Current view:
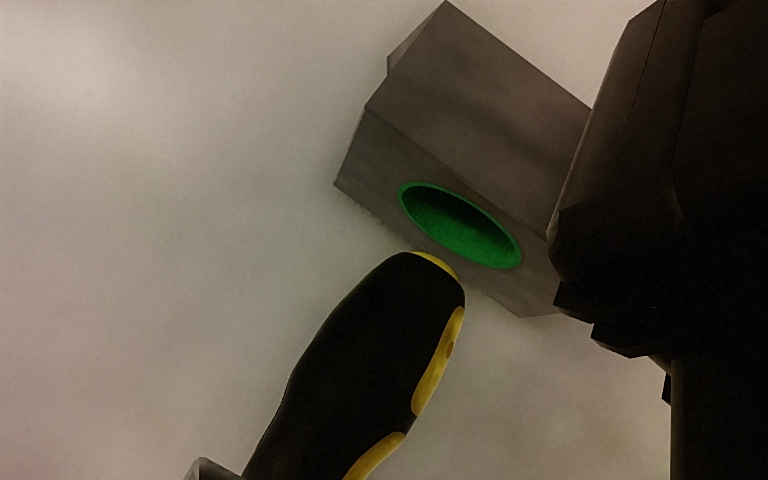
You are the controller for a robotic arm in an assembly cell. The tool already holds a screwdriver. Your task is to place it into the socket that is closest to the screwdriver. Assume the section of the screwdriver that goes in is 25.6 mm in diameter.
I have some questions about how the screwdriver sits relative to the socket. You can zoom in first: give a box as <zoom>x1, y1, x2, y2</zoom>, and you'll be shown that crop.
<zoom>130, 30, 580, 480</zoom>
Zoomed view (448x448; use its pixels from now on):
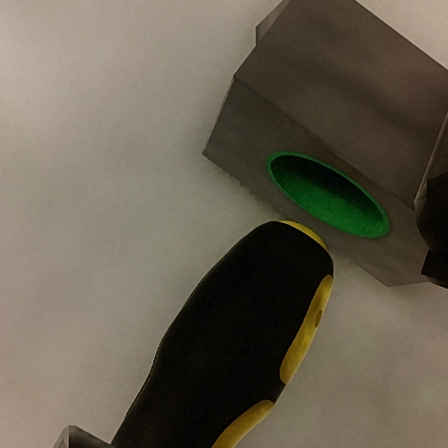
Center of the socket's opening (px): (325, 196)
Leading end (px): (307, 231)
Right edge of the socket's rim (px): (380, 231)
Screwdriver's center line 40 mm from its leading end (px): (200, 396)
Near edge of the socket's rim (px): (339, 173)
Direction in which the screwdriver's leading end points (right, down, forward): [0.55, -0.79, 0.27]
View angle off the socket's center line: 68°
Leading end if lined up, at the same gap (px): (306, 226)
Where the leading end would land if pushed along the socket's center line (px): (326, 202)
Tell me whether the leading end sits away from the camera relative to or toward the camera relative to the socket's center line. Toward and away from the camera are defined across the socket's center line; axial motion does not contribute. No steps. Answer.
Away
